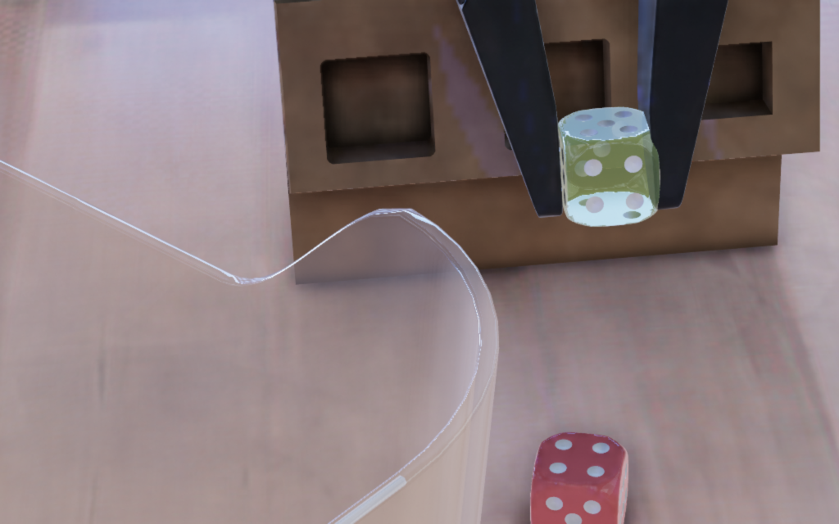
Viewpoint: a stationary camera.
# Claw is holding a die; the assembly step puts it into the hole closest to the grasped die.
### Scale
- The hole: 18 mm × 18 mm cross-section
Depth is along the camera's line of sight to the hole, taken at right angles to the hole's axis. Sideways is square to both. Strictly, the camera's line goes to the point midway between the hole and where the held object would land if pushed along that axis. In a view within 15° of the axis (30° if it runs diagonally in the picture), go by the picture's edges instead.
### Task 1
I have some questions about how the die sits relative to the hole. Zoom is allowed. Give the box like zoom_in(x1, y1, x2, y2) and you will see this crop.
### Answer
zoom_in(420, 0, 730, 310)
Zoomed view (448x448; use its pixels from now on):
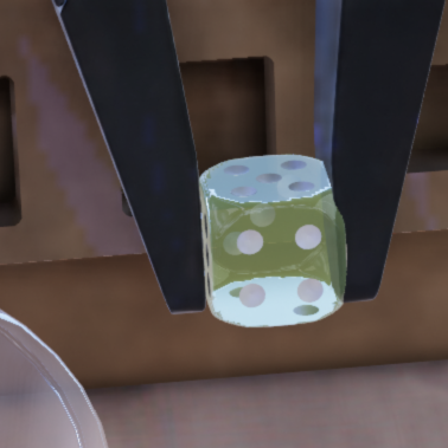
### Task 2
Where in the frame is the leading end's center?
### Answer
(262, 214)
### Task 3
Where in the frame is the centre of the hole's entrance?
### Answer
(197, 136)
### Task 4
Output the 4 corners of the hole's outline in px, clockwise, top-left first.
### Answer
(115, 67), (273, 55), (278, 205), (122, 217)
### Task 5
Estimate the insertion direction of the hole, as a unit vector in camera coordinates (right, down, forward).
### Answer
[-0.08, -0.36, 0.93]
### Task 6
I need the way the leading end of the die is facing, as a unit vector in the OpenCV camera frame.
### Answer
[-0.06, -0.42, 0.91]
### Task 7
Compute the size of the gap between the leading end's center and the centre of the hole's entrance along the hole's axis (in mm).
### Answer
35.1 mm
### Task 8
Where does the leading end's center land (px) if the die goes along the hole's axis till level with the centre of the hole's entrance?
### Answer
(218, 115)
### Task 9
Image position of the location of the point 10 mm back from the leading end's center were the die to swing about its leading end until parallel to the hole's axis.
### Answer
(276, 246)
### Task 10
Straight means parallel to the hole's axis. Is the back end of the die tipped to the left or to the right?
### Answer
left
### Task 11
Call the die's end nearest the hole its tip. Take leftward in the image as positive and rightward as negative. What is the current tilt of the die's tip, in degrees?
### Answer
-2°
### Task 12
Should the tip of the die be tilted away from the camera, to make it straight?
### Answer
Yes
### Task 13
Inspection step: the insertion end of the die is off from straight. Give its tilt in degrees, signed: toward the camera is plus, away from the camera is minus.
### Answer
3°
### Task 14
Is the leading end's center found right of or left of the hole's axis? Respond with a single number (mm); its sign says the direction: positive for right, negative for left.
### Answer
3.1
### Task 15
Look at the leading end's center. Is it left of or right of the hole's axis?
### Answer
right
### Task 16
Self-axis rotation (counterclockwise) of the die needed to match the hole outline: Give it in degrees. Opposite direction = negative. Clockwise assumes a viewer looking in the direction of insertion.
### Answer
-1
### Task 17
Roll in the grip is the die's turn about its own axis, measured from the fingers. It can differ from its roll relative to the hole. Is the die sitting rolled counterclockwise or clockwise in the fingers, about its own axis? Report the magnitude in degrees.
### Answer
clockwise, 1 degree
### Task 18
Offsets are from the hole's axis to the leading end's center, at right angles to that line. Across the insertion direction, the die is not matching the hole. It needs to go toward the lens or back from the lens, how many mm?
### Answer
Back from the lens, 1.4 mm.
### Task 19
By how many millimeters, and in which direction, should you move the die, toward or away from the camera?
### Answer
1.4 mm away from the camera
